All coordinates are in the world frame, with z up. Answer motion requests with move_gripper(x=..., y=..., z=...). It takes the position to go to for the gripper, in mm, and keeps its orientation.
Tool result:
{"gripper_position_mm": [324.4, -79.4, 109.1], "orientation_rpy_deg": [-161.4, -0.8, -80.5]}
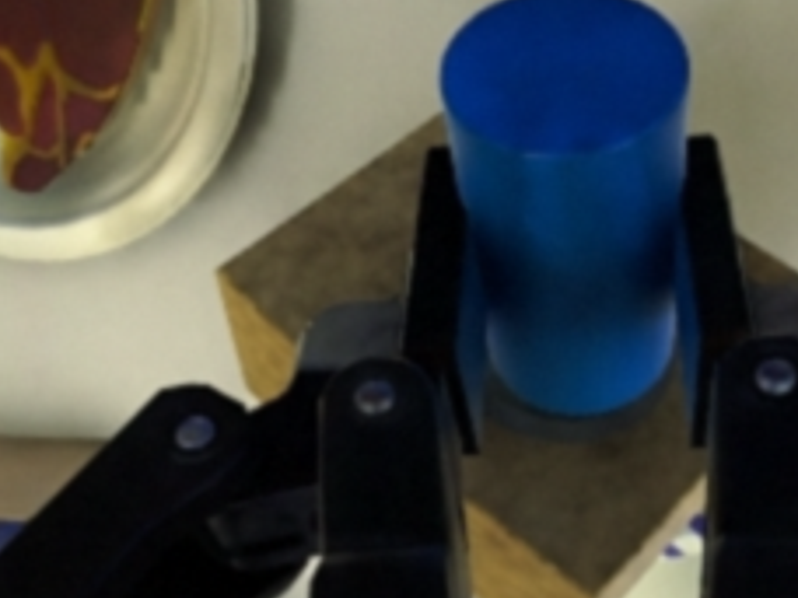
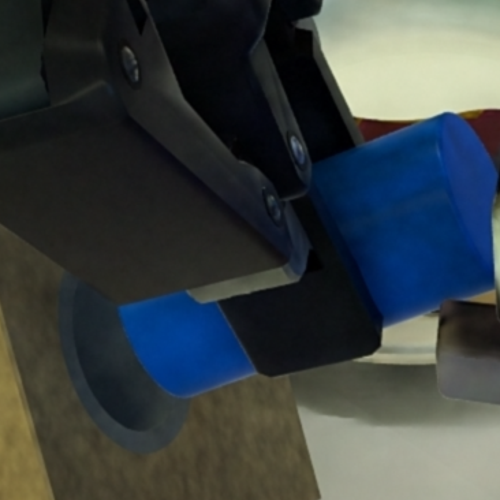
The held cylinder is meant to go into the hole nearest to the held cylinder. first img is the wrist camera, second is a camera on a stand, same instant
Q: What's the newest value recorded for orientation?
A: [-161.4, -0.8, -80.5]
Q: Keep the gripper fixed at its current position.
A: move_gripper(x=324.4, y=-79.4, z=109.1)
